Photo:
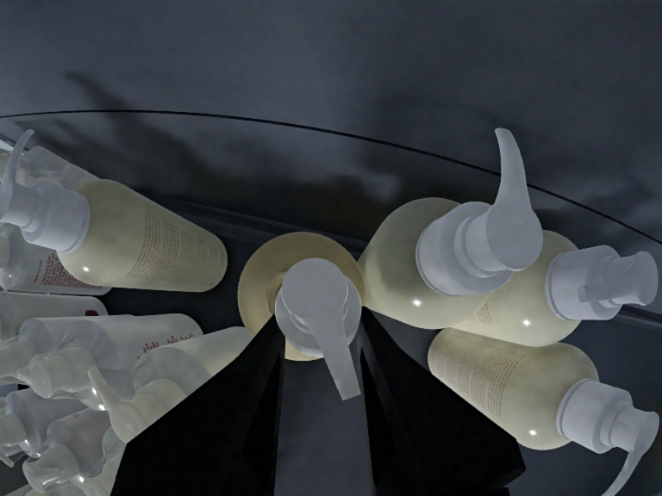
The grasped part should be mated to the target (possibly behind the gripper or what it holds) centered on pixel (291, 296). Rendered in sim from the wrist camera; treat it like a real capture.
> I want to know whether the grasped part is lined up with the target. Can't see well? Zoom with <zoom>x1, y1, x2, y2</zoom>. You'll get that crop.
<zoom>240, 220, 460, 440</zoom>
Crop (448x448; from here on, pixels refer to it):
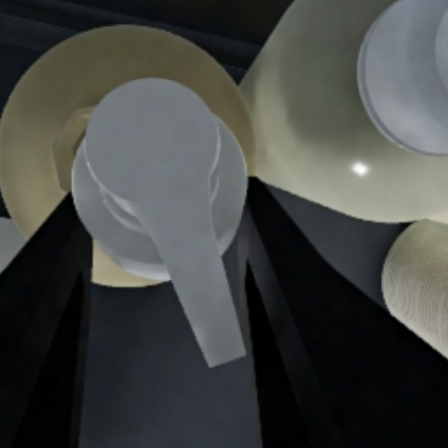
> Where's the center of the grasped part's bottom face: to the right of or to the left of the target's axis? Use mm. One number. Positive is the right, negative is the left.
13
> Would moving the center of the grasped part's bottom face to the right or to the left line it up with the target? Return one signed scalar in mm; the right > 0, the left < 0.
-13
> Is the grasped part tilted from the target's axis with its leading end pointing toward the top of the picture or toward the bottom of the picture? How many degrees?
down, 17 degrees
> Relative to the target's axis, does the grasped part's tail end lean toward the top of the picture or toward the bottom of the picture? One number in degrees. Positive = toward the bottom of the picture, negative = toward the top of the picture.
-17
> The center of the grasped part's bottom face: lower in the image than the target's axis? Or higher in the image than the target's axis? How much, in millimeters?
lower, 9 mm
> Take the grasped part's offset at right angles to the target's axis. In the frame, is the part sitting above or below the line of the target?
Below
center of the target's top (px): [105, 156]
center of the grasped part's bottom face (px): [164, 204]
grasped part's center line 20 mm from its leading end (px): [158, 177]
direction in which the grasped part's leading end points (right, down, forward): [0.01, 0.44, 0.90]
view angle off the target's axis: 8 degrees
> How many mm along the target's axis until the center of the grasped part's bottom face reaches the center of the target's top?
Can't tell exactly when looking along the axis: roughly 8 to 23 mm. A side view would settle it.
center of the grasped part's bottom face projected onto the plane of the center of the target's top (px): [167, 199]
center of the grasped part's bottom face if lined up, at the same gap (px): [96, 156]
